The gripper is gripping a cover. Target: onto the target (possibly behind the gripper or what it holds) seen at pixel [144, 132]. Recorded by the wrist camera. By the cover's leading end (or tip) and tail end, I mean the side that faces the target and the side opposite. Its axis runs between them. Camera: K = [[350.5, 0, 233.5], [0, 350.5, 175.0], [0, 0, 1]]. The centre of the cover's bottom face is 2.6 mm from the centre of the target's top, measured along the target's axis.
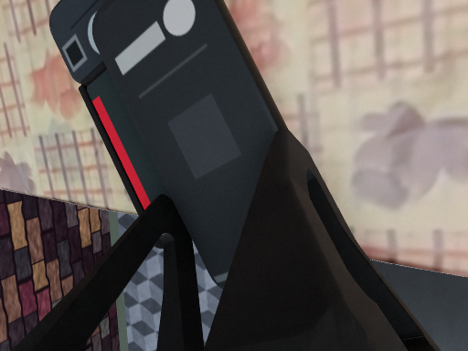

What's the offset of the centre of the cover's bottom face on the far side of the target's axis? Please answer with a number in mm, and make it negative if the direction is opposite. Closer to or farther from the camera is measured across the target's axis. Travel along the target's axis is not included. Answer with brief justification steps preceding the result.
Leading end at [209, 128], target at [144, 132]
Gap along the axis ≈ 2.6 mm
Pushed straight on, it lands at [212, 127]
Its miss has a component of 67.6 px toward the camera
Scale that way ≈ 2.07 px/mm
Offset = 67.6 / 2.07 = 32.7 mm
Answer: -32.7
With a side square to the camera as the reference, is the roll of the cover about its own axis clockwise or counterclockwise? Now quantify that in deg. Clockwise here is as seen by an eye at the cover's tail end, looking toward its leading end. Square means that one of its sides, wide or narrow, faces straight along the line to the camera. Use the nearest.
Counterclockwise, 18°
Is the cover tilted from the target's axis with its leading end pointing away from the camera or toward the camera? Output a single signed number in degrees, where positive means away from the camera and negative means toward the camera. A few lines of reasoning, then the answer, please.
If it were straight, the cover would be seen about 31° from end-on
It's seen about 31° from end-on
Its tail end leans 31 - 31 = 0°
Answer: 0
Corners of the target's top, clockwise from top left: [84, 87], [142, 35], [214, 184], [147, 218]
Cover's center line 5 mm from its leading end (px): [201, 129]
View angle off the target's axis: 41°
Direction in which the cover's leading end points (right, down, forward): [0.44, -0.21, 0.87]
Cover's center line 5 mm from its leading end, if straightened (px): [201, 129]
